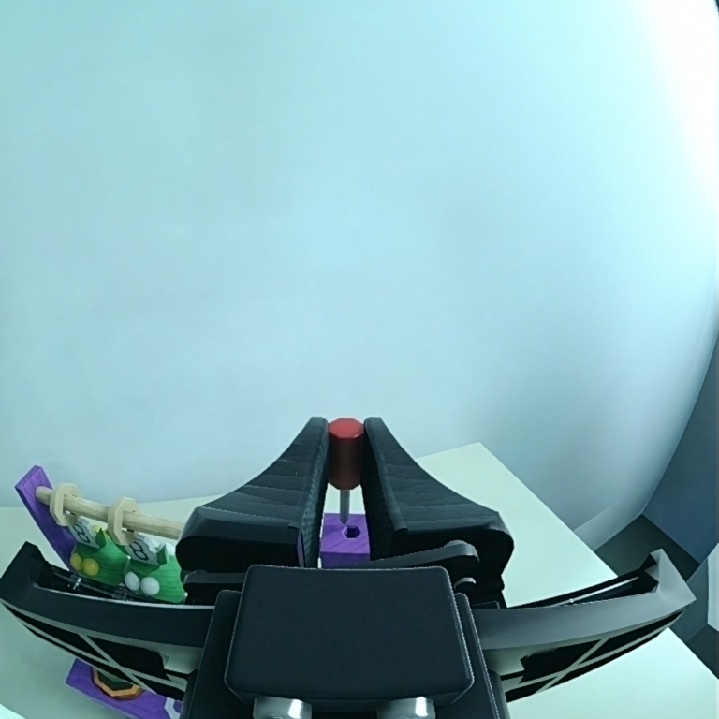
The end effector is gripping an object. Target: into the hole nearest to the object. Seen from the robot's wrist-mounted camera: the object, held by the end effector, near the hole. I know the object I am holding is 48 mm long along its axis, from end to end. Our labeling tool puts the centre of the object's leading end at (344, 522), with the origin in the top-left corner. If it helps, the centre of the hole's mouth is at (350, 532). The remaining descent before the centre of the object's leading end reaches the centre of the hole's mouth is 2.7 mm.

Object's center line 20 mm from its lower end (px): (344, 487)
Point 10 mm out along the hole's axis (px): (351, 516)
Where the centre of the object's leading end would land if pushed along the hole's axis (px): (344, 526)
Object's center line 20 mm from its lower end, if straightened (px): (343, 488)
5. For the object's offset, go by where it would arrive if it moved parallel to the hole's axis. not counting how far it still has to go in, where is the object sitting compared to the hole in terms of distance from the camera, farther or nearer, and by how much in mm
farther, 2.9 mm
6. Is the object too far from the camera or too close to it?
Too far from the camera, by 2.9 mm.
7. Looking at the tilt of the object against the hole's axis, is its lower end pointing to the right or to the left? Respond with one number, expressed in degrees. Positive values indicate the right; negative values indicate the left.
-1
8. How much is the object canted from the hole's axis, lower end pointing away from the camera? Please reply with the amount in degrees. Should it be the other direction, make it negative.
-1
